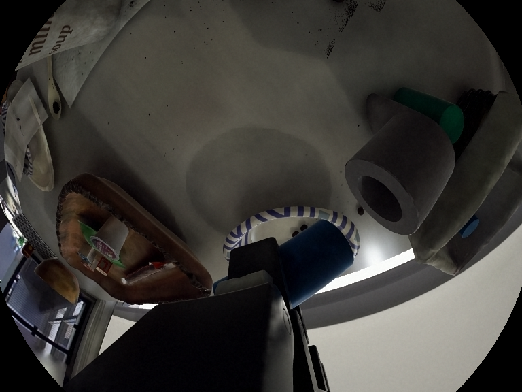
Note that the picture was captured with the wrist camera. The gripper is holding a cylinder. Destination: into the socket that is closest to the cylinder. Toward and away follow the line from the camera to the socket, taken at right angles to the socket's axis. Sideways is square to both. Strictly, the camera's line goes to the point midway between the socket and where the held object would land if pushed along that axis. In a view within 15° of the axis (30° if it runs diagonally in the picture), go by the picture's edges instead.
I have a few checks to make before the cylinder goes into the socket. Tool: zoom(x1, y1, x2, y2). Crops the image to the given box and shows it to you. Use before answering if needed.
zoom(250, 130, 440, 320)
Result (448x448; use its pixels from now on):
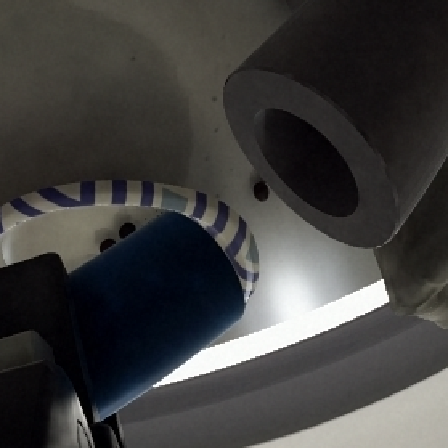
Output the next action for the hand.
Tilt the cylinder's rear end 5 degrees down in the image and 15 degrees away from the camera, pivoting on its leading end. Then push it straight in.
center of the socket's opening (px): (303, 164)
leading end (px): (200, 267)
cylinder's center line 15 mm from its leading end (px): (144, 307)
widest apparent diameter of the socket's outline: 139 px
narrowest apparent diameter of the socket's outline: 61 px
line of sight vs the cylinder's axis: 67 degrees
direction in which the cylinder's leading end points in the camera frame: [0.86, -0.47, 0.20]
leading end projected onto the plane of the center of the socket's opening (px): (302, 163)
